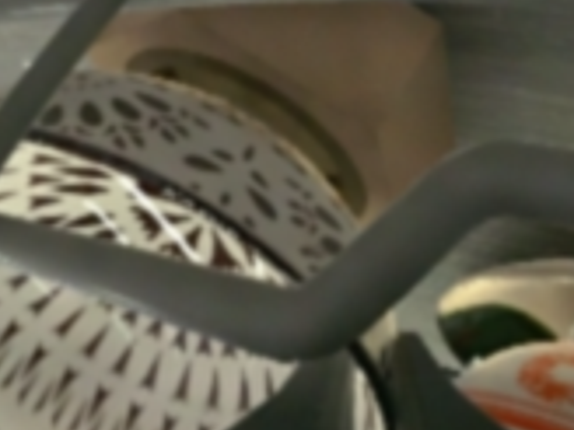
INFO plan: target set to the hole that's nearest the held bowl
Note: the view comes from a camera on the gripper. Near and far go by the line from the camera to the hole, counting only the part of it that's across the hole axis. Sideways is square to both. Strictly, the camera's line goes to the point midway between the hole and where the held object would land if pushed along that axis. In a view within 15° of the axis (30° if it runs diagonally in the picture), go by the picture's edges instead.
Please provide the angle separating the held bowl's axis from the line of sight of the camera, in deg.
46.6
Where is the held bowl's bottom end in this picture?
(217,176)
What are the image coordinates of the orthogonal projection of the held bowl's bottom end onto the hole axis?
(218,178)
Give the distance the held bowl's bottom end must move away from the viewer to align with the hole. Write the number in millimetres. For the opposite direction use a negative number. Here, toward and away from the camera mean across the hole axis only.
0
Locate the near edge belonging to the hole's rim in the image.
(270,101)
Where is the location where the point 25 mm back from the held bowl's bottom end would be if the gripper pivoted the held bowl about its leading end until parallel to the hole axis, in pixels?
(160,265)
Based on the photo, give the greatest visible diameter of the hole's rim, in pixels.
230
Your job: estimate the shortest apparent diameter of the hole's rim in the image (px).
92
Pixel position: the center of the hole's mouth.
(240,144)
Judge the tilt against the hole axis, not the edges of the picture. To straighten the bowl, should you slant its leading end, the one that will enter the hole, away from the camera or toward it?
toward
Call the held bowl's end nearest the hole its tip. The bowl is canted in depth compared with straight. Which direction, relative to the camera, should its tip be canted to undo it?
Toward the camera
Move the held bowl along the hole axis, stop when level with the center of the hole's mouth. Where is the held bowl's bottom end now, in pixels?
(239,142)
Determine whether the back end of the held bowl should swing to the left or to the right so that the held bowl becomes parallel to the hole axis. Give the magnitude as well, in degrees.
0.5° left
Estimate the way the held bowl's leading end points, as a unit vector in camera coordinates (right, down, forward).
[0.26, -0.76, 0.60]
